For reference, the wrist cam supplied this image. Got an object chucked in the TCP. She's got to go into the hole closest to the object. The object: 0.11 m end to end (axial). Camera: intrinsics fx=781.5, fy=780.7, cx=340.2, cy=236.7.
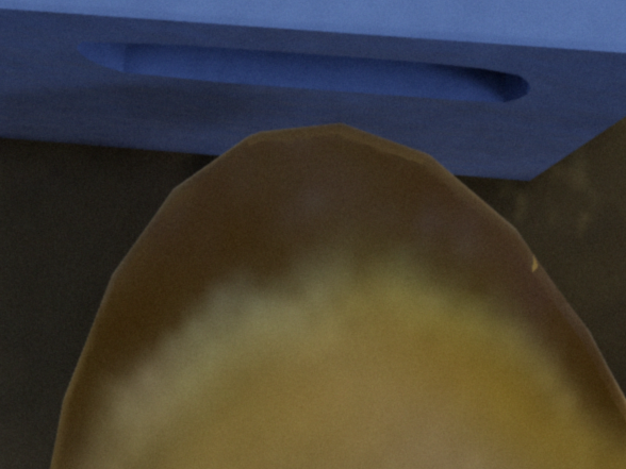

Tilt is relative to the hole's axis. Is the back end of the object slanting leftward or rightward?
It slants rightward.
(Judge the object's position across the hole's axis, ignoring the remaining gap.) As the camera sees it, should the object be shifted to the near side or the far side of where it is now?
the far side
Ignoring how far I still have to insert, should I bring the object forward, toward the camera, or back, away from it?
I should bring it back.
